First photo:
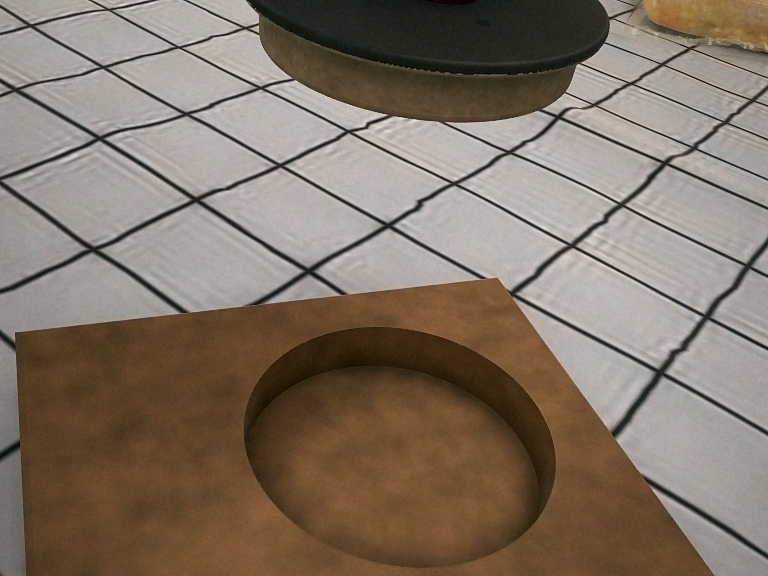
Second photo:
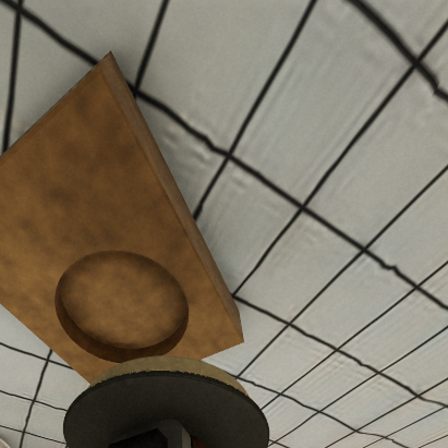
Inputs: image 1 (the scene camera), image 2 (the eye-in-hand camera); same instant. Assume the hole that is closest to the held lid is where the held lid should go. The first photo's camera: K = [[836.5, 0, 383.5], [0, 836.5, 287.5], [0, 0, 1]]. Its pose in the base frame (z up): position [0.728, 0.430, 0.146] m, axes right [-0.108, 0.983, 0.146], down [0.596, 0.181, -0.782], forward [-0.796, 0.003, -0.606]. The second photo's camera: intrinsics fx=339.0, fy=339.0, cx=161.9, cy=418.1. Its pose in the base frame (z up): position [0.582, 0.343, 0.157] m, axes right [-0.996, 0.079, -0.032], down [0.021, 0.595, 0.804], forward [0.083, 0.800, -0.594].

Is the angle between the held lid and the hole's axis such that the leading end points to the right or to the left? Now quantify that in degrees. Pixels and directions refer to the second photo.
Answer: Right, 1°
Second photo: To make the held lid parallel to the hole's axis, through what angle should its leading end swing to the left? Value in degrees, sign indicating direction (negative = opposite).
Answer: 1
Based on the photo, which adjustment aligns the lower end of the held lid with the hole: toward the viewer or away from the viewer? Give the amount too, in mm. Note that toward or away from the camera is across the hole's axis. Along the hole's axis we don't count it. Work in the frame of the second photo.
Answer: Away, 15.0 mm
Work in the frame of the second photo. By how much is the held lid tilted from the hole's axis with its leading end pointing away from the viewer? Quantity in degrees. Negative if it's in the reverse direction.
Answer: 1
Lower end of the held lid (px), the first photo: (416, 51)
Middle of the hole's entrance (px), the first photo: (401, 430)
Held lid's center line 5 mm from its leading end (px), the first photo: (420, 22)
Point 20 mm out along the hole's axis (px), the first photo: (419, 355)
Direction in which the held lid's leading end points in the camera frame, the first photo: [-0.13, 0.78, 0.62]
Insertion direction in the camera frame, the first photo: [-0.15, 0.78, 0.61]
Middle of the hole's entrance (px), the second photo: (122, 315)
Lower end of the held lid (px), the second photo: (166, 417)
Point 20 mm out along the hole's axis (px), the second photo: (117, 344)
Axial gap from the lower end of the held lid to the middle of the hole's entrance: 67.2 mm
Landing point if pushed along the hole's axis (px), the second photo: (170, 293)
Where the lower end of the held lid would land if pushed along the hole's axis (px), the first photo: (364, 344)
